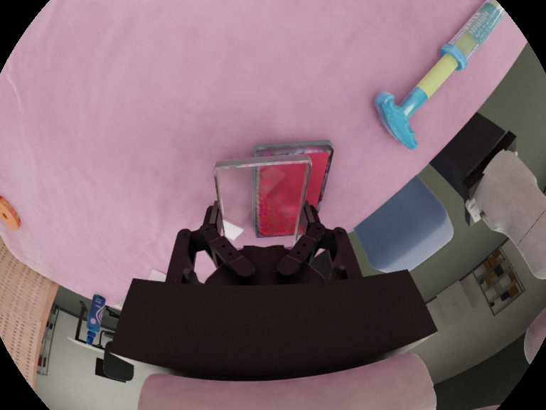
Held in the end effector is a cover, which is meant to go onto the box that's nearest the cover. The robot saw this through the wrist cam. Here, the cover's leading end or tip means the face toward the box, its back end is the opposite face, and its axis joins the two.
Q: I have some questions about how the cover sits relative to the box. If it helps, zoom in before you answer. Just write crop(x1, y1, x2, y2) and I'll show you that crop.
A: crop(130, 60, 390, 320)
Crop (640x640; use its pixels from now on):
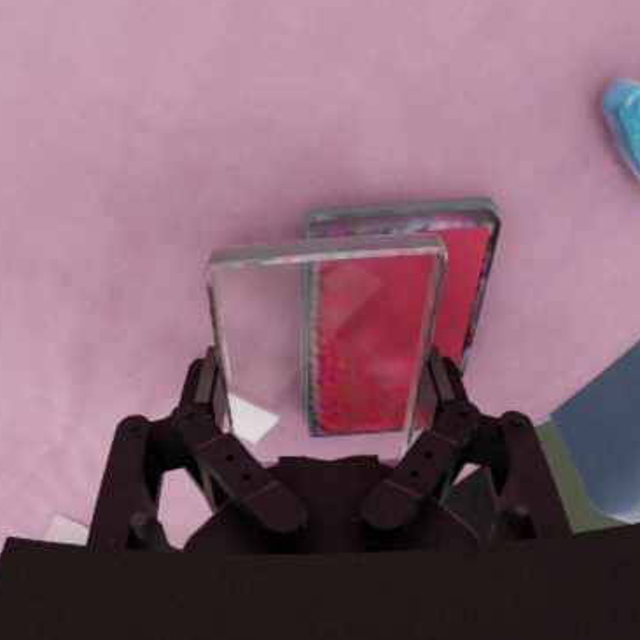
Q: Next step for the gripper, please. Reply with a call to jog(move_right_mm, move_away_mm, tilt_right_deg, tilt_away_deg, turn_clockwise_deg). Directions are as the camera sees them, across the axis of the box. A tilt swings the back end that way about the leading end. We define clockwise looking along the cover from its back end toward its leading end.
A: jog(31.4, 8.7, 3, 1, 0)
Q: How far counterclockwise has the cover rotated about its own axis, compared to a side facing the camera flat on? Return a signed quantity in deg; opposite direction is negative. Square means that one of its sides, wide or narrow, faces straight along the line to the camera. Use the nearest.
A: -1.9
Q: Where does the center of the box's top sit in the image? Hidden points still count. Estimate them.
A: (392, 346)
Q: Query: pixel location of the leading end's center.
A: (321, 371)
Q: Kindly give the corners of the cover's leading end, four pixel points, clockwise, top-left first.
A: (202, 233), (443, 233), (400, 461), (240, 464)
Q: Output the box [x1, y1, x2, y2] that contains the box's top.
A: [304, 223, 502, 439]
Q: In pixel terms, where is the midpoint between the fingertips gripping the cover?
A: (322, 357)
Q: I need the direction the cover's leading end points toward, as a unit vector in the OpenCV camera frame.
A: [-0.07, -0.68, 0.73]
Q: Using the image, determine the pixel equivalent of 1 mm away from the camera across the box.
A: 1.7
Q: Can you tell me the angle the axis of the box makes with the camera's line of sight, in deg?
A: 43.5°
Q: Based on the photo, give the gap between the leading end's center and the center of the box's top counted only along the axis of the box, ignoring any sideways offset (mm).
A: 15.6 mm
